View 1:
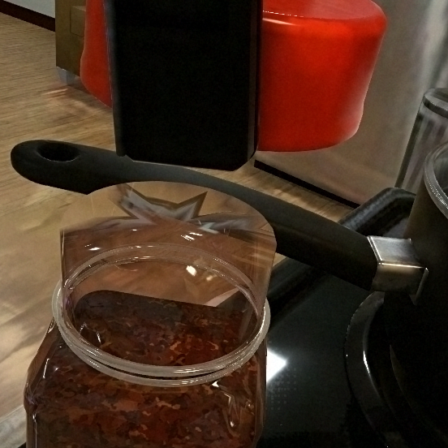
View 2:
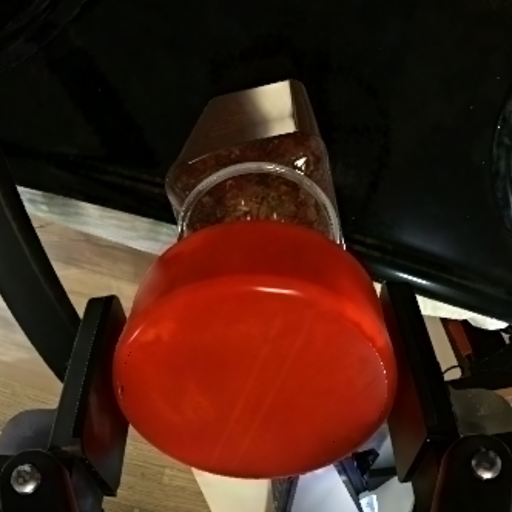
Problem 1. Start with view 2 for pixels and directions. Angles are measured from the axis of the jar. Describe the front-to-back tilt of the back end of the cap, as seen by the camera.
Leaning toward the camera
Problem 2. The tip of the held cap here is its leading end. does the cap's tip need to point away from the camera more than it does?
no
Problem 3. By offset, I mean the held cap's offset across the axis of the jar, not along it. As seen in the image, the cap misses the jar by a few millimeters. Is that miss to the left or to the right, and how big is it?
To the right, 1 mm
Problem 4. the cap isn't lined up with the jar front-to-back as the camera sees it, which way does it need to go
back, away from the camera
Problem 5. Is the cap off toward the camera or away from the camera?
toward the camera
